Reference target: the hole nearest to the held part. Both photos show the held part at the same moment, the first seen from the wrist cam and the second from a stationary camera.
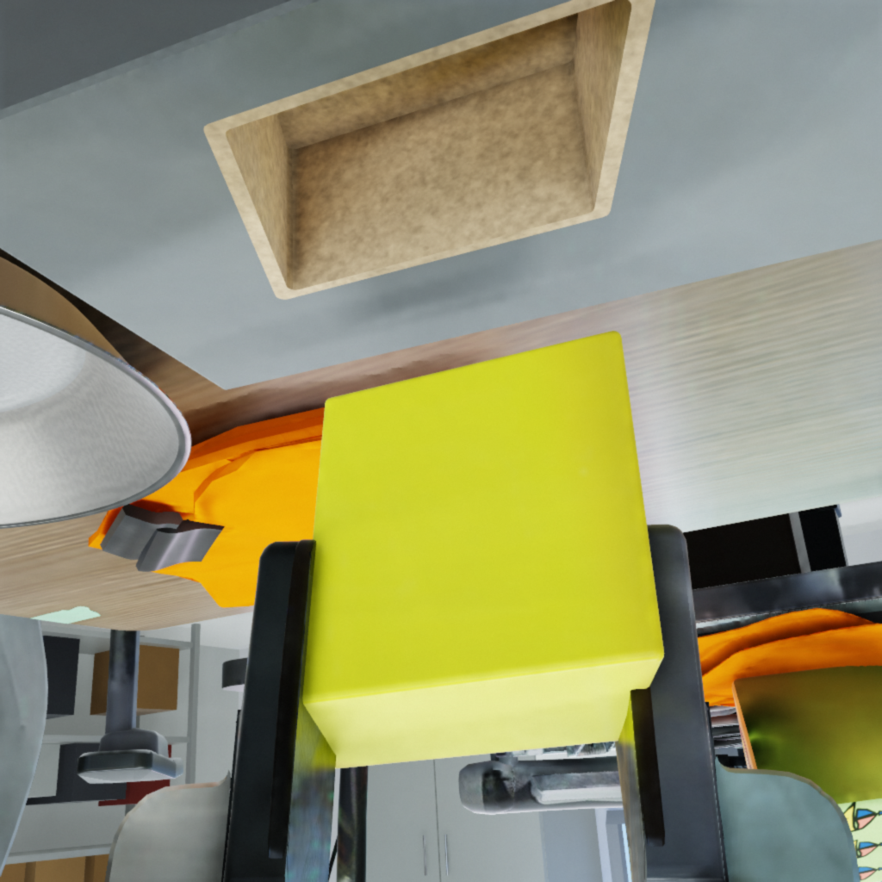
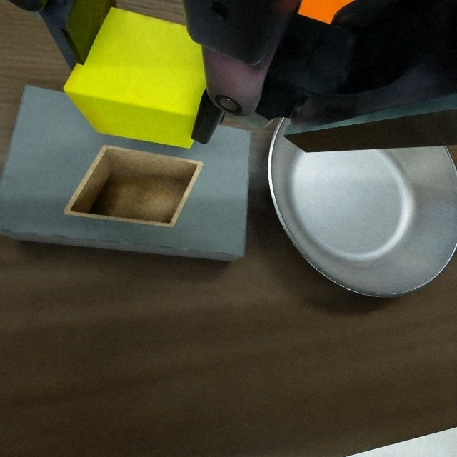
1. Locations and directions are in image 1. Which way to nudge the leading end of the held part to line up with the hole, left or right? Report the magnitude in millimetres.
Left, 3.0 mm
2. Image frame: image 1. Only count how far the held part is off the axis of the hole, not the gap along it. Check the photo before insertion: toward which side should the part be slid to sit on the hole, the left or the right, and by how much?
The left, 3.0 mm
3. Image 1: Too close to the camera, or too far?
Too far.
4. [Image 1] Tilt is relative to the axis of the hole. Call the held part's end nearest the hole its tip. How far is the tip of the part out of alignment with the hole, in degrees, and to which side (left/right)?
3.1 degrees, right
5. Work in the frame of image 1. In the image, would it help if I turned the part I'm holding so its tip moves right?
No
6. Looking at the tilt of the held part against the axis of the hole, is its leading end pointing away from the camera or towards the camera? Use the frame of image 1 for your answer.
Away
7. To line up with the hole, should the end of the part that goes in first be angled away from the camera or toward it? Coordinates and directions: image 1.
toward
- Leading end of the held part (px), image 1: [466, 427]
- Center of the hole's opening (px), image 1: [424, 175]
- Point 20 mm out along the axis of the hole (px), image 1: [434, 328]
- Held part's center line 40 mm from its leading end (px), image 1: [470, 721]
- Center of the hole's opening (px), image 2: [138, 185]
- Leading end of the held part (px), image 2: [159, 112]
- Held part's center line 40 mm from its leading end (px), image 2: [155, 63]
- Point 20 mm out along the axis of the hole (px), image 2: [136, 169]
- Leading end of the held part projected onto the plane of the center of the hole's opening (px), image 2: [158, 136]
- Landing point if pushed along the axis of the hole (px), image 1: [456, 292]
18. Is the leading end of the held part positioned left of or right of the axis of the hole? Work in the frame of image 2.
Right
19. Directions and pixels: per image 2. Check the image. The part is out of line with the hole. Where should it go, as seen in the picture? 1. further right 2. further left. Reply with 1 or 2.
2
